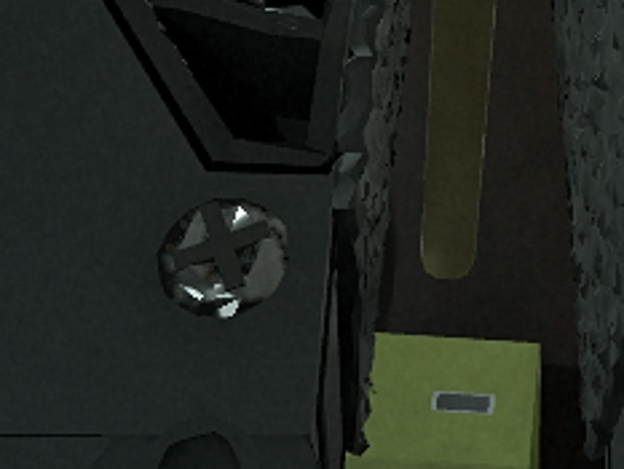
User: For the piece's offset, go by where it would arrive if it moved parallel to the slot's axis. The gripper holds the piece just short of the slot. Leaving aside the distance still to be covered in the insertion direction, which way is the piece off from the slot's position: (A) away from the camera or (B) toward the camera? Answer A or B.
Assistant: B

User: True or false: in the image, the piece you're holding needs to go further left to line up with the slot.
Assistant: False

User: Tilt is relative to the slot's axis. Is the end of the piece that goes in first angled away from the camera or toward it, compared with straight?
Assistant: toward

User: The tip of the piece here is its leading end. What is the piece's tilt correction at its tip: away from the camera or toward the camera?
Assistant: The tip needs 5° away from the camera.

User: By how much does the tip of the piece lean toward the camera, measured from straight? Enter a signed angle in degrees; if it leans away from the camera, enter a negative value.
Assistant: 5°

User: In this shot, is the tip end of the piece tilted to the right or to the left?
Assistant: It's tilted to the left.
